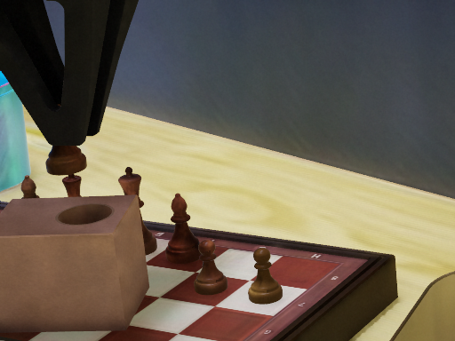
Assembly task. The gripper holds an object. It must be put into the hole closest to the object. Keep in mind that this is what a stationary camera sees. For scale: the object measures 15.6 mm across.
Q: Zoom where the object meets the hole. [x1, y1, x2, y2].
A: [0, 120, 140, 260]
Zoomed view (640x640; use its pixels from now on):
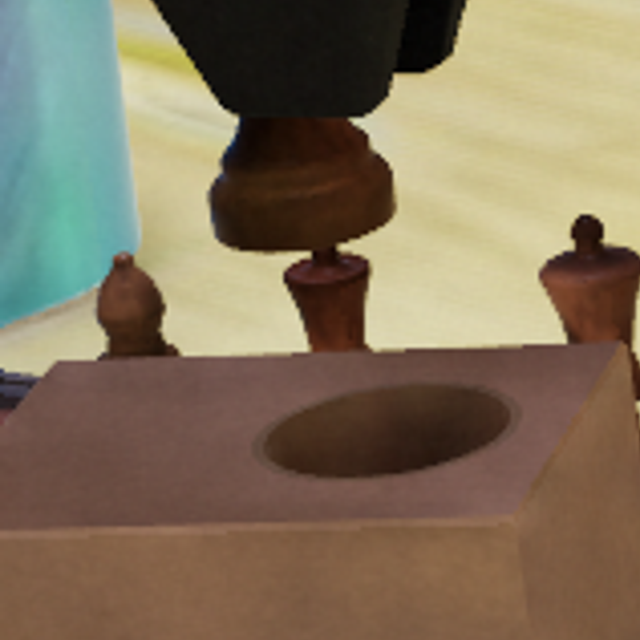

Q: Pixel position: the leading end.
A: (306, 224)

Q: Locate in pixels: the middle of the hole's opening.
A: (387, 431)

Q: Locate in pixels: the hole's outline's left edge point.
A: (263, 448)

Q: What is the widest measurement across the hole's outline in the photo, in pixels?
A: 249

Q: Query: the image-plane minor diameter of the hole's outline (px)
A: 86

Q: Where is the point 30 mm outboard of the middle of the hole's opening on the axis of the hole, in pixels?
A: (339, 89)

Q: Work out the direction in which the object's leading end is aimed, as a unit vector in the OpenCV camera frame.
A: [0.11, 0.94, 0.31]

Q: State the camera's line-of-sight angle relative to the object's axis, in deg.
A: 73

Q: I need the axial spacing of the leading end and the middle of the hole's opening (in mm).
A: 15

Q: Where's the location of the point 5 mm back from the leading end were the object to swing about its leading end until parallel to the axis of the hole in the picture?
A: (297, 168)

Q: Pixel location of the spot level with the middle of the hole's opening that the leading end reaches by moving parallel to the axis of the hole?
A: (330, 395)

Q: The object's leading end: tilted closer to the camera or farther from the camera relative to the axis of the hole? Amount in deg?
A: 1 deg closer

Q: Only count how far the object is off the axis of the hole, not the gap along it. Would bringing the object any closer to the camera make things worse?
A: No

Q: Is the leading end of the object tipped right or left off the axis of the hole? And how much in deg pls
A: 0 deg

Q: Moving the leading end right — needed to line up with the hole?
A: yes
